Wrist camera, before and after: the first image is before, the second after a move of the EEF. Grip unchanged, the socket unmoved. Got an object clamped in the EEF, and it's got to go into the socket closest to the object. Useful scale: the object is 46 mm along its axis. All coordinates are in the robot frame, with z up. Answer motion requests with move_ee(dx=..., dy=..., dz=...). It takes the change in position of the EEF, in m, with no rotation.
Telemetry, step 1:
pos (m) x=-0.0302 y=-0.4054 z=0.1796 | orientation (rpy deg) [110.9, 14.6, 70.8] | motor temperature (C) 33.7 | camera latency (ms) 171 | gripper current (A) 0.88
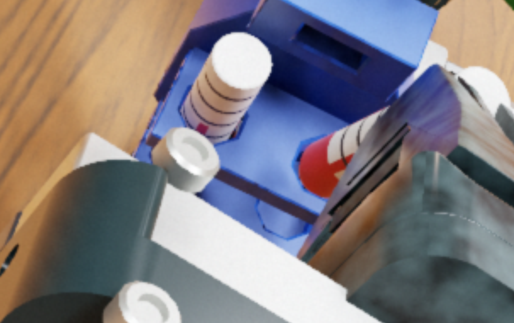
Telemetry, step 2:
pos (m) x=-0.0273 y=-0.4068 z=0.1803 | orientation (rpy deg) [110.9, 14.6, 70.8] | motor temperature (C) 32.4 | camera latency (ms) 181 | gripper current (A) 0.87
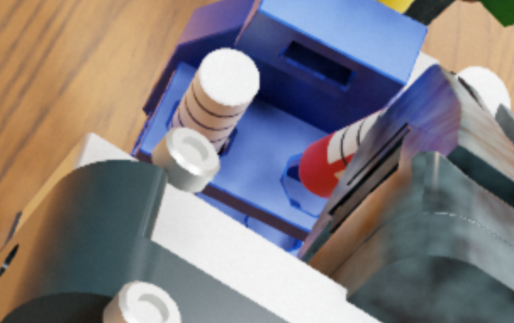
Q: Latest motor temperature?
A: 32.4 C
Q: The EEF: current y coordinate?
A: -0.4068 m
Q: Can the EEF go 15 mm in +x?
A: move_ee(dx=0.0150, dy=0.0000, dz=0.0000)
